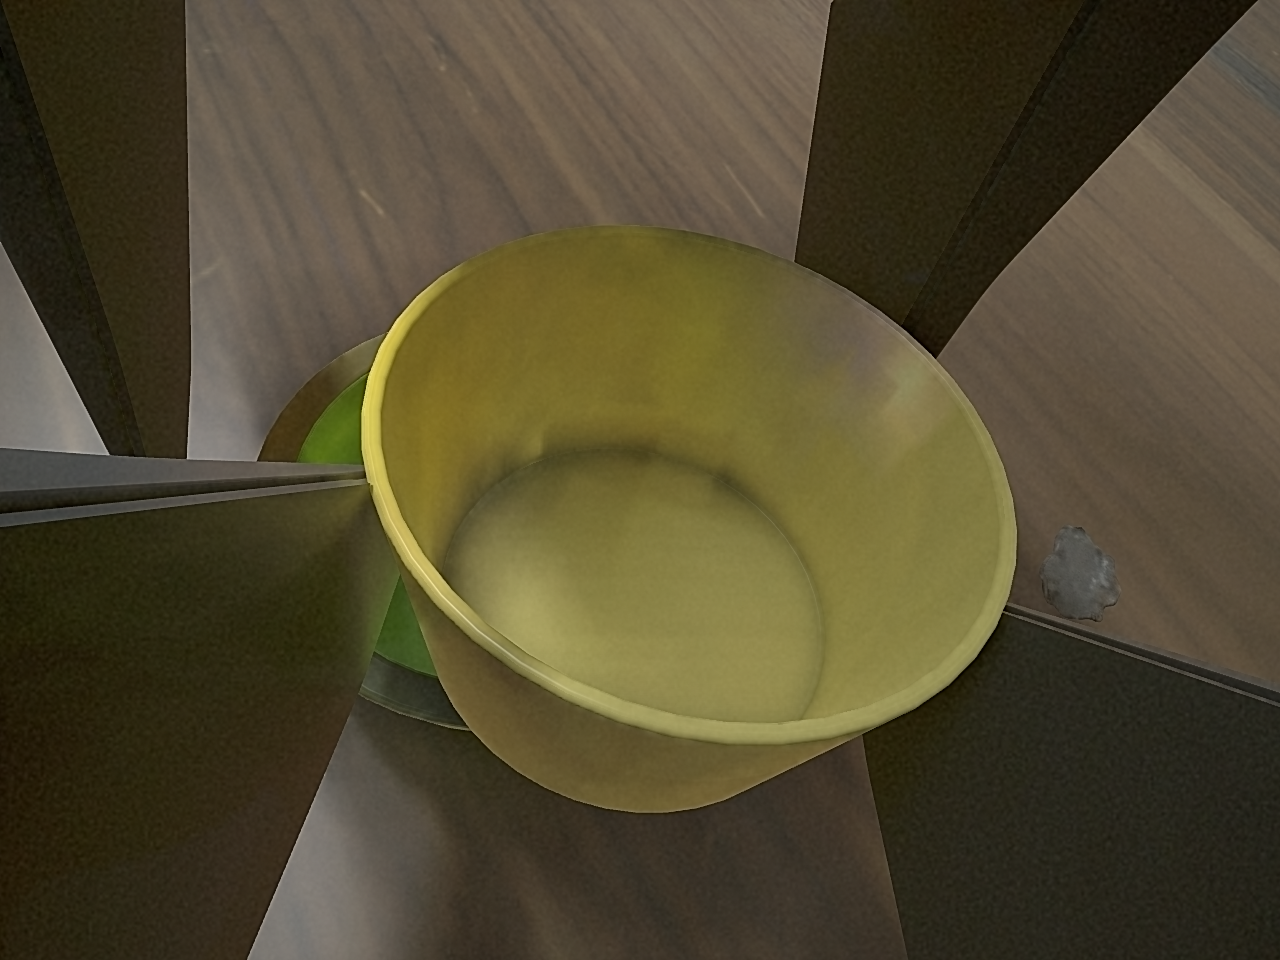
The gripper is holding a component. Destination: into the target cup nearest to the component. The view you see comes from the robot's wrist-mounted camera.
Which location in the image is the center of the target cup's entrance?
x=499, y=492
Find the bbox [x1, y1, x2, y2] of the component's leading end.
[421, 447, 832, 816]
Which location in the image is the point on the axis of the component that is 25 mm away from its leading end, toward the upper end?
x=696, y=447
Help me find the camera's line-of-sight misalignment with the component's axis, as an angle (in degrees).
33 degrees
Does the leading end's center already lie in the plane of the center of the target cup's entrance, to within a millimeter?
No
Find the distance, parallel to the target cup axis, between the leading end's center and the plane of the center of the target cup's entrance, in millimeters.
9.8 mm
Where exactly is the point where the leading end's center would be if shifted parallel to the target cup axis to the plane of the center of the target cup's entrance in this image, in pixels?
x=617, y=638
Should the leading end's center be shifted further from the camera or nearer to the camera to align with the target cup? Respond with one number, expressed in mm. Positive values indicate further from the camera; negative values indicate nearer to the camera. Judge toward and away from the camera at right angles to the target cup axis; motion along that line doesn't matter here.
14.1
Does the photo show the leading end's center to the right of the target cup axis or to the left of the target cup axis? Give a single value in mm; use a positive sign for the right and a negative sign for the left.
18.0
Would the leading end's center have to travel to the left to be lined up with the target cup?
Yes
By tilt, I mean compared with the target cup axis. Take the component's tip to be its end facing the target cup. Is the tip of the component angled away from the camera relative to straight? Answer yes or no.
no
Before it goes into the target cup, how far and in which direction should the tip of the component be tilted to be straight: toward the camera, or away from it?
7° away from the camera
